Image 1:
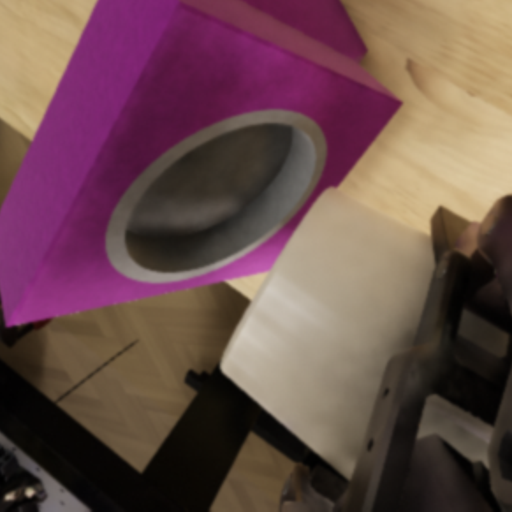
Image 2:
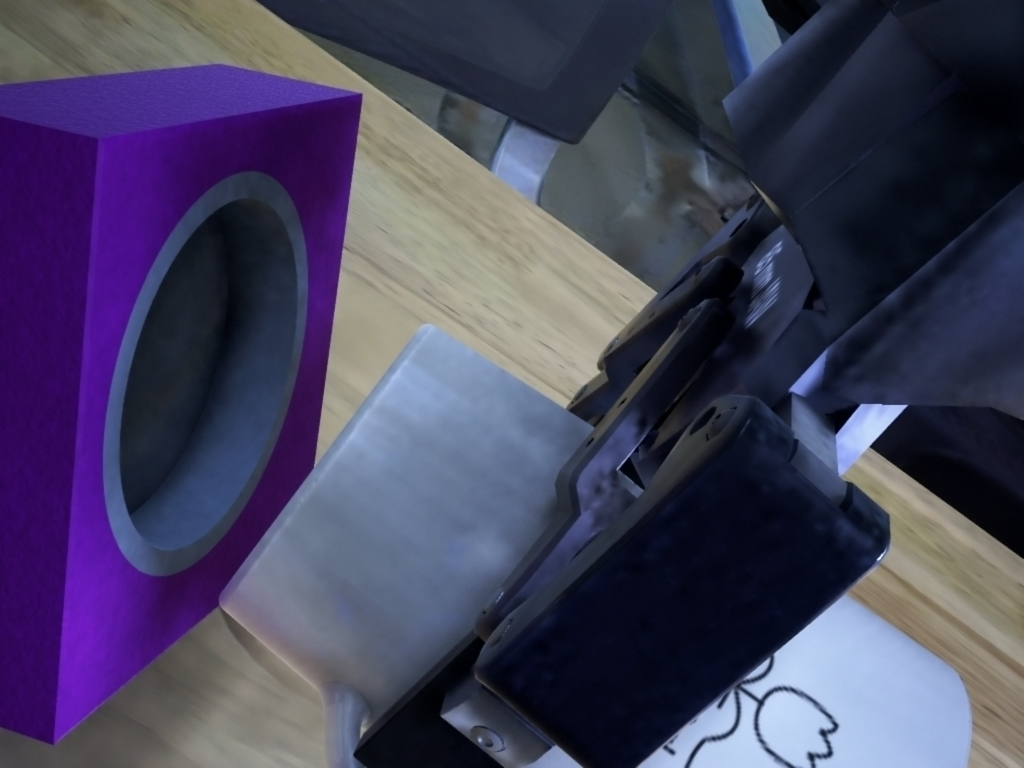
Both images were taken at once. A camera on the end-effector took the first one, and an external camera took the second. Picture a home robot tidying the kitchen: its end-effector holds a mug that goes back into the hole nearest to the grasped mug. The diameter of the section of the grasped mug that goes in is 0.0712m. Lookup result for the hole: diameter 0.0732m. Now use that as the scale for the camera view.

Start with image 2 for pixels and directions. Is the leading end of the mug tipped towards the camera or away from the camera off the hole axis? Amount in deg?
19.0° towards

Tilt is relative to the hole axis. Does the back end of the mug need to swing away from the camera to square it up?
No

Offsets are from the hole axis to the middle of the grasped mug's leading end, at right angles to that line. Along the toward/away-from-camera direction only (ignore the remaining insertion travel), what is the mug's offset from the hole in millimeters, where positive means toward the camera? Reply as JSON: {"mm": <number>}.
{"mm": 2}

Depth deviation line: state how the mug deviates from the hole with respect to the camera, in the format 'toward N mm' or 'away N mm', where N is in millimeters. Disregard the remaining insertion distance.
toward 2 mm

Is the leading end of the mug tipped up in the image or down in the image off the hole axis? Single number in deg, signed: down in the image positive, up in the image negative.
-21.3

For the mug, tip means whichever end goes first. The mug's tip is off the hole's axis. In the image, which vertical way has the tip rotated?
Up
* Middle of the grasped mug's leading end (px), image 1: (279, 269)
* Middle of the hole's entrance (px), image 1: (233, 203)
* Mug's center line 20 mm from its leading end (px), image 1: (328, 301)
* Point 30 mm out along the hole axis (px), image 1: (275, 269)
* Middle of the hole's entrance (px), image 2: (218, 375)
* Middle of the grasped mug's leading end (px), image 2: (321, 458)
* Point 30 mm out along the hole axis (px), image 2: (354, 411)
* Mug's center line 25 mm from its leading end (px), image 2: (423, 533)
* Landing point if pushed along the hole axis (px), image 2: (199, 425)
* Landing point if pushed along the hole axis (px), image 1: (243, 214)

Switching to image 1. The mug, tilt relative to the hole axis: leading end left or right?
Left

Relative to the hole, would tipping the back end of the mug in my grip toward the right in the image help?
No

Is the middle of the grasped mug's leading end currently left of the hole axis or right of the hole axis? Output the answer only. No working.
Right
